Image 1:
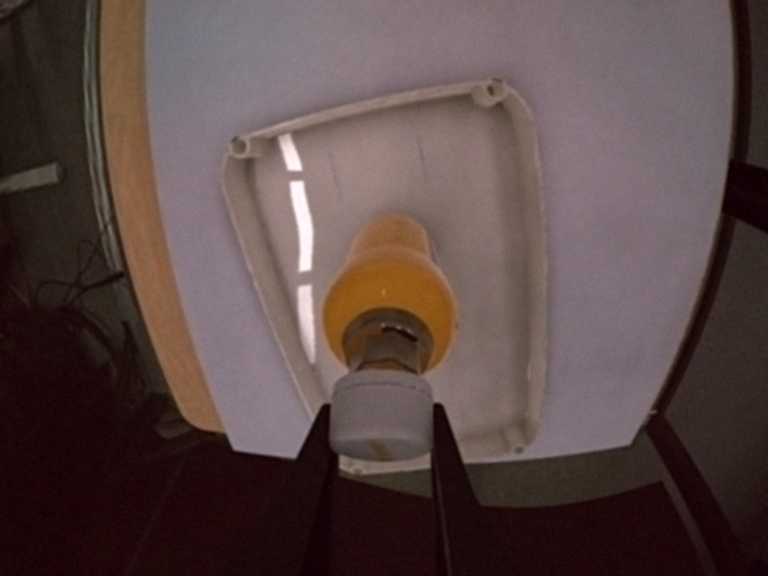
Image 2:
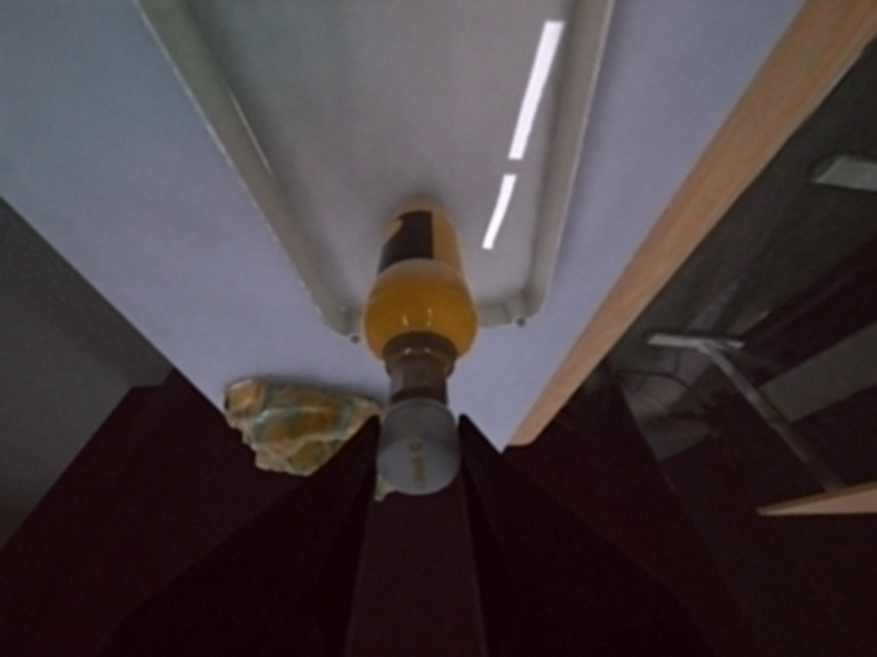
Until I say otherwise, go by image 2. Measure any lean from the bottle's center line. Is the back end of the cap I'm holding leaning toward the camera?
Yes.
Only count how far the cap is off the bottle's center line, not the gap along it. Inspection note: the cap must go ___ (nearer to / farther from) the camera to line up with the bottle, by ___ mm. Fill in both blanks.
Nearer to, 5.7 mm
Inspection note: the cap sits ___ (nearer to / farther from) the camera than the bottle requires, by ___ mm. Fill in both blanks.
Farther from, 5.7 mm
